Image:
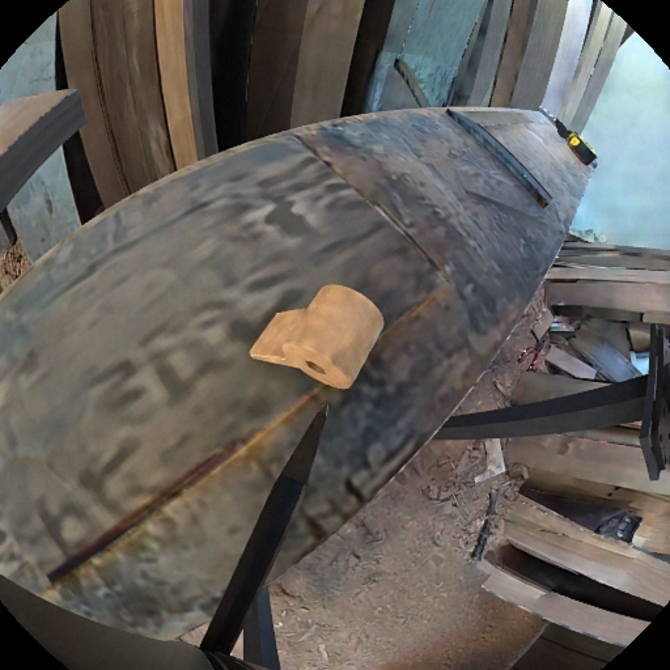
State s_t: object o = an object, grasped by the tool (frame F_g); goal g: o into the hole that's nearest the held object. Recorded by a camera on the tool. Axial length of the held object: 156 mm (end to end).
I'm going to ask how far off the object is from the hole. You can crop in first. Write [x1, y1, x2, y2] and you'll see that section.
[200, 320, 390, 510]
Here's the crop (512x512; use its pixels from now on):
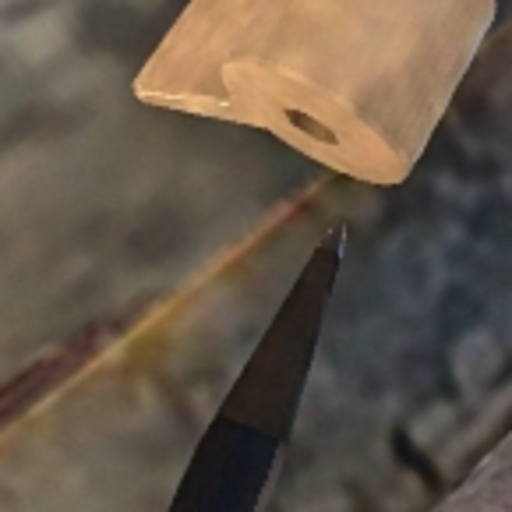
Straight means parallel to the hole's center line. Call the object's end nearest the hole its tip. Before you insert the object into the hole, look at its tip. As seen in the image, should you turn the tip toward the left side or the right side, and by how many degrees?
The right side, 7 degrees
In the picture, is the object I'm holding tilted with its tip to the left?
Yes
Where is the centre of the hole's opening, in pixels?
(310, 126)
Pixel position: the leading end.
(341, 223)
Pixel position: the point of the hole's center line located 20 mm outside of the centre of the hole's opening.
(197, 311)
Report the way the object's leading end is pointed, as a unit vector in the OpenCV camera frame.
[0.36, -0.80, 0.48]
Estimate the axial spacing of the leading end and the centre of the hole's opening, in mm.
7 mm
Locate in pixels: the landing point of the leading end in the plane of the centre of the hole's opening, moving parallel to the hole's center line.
(375, 163)
